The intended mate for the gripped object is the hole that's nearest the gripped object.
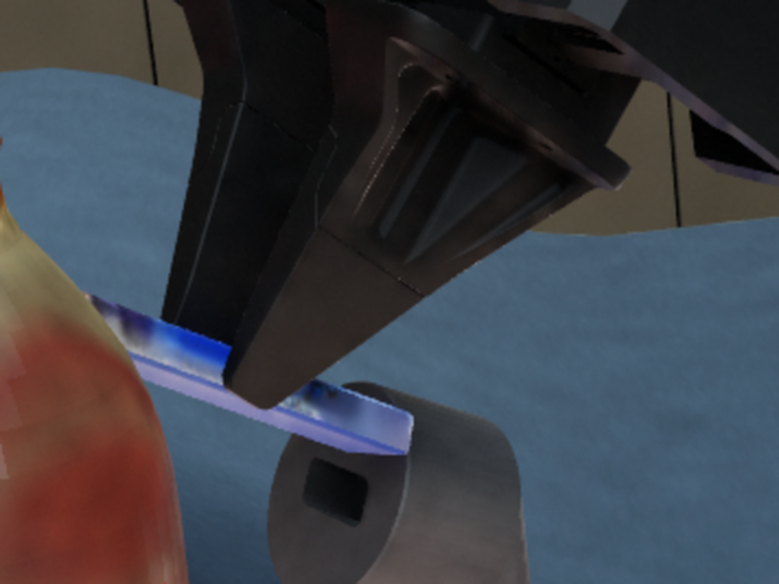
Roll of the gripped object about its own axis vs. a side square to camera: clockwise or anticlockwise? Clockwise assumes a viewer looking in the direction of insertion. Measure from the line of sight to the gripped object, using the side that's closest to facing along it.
Anticlockwise

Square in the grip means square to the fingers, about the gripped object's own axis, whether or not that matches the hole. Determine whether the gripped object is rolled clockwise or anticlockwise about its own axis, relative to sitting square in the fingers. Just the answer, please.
Anticlockwise

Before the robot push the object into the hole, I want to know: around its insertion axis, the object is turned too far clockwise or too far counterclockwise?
Too far counterclockwise

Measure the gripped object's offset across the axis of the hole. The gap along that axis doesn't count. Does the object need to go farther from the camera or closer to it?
Farther from the camera, by 13 mm.

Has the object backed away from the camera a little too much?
No
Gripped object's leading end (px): (383, 434)
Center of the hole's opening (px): (335, 491)
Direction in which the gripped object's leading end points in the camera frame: [0.81, 0.28, 0.52]
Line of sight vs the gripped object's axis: 55°
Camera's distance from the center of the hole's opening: 66.5 cm
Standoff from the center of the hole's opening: 2 mm
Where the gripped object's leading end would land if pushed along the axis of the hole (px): (392, 436)
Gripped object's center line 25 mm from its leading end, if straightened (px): (280, 402)
